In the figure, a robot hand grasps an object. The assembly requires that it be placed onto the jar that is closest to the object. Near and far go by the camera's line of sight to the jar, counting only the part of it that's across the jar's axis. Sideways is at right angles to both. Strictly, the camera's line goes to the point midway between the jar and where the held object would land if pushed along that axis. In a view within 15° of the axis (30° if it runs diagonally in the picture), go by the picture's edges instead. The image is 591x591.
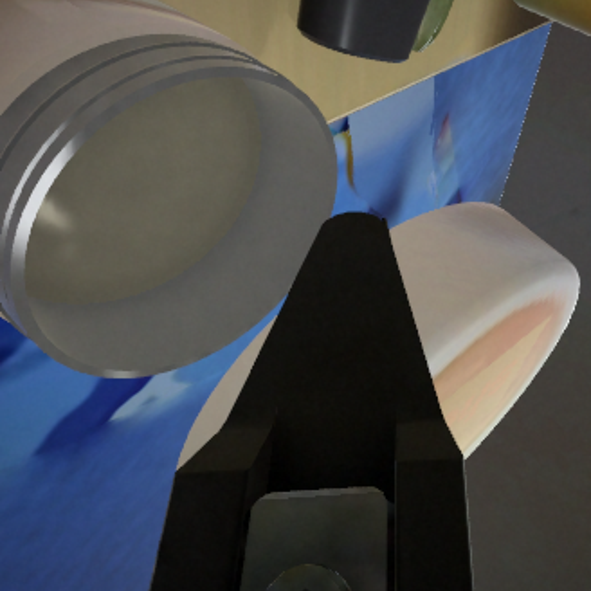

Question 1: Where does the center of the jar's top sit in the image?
[212, 235]
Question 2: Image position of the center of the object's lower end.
[377, 369]
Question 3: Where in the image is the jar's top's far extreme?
[287, 294]
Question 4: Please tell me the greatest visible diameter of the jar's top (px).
369
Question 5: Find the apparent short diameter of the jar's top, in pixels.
259
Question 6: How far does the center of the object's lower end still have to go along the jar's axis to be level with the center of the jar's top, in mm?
38.2 mm
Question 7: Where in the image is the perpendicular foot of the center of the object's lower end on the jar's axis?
[365, 354]
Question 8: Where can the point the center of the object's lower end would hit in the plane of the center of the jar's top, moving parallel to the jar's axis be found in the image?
[232, 257]
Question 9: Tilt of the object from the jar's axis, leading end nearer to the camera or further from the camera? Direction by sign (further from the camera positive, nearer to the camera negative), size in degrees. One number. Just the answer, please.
0
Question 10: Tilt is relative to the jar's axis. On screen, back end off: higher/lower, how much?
Lower, 8°
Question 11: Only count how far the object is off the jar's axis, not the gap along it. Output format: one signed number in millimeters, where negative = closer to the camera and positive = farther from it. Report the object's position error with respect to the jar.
8.0
